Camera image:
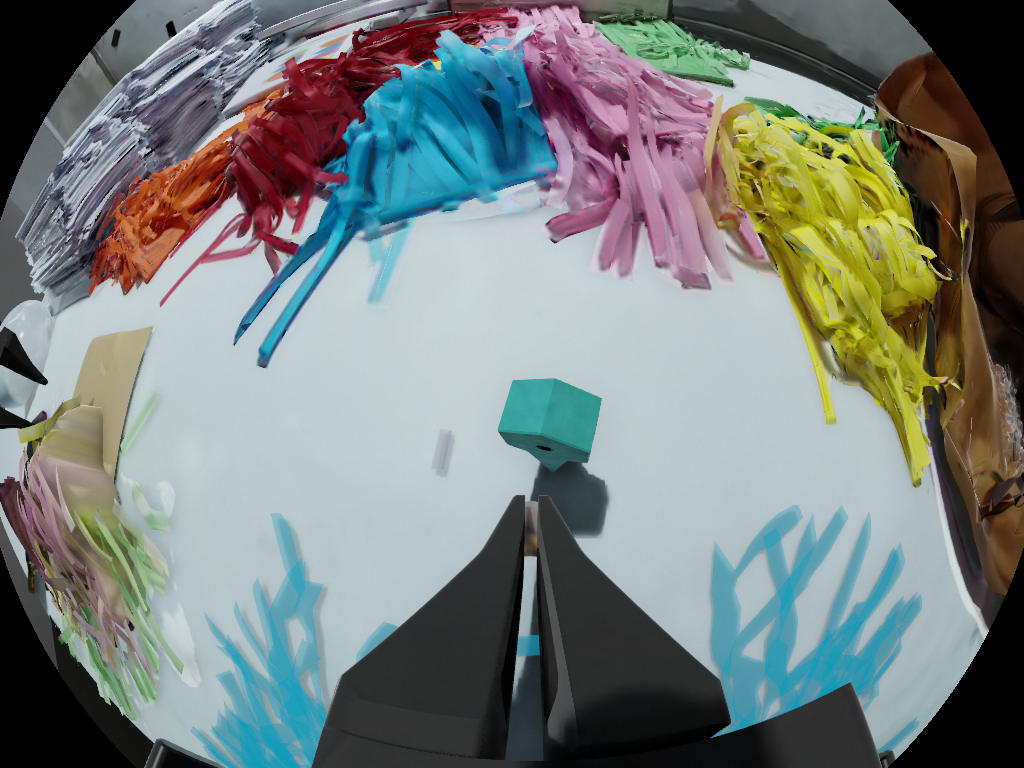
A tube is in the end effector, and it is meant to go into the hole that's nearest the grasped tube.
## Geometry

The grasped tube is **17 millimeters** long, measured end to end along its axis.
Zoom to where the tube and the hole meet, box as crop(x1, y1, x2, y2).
crop(470, 430, 650, 610)
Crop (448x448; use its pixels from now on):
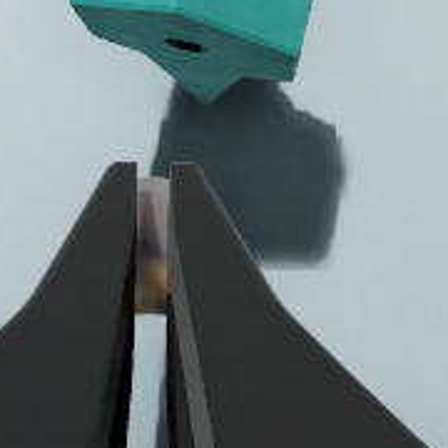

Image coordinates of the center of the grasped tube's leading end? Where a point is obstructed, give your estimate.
(153, 181)

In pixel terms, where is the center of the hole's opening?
(185, 45)

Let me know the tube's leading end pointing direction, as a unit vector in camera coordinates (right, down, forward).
[0.04, -0.87, 0.50]

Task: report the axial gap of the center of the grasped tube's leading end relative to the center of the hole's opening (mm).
16.3

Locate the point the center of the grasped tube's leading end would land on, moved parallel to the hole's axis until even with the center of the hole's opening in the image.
(187, 57)

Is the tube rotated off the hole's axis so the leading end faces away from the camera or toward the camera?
Away

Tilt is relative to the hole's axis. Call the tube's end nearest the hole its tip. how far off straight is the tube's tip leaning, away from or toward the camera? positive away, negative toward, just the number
+9°

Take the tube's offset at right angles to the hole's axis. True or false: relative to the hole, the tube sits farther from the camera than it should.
True

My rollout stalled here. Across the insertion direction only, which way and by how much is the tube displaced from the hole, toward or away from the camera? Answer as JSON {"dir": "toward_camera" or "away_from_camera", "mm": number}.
{"dir": "away_from_camera", "mm": 6.8}

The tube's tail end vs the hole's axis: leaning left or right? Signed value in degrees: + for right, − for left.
+14

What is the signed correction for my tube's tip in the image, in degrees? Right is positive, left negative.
14°

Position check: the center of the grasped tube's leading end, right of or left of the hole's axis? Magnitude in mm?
0.5 mm right

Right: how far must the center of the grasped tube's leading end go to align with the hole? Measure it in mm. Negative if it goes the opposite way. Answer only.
-0.5

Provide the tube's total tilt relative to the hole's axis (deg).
16
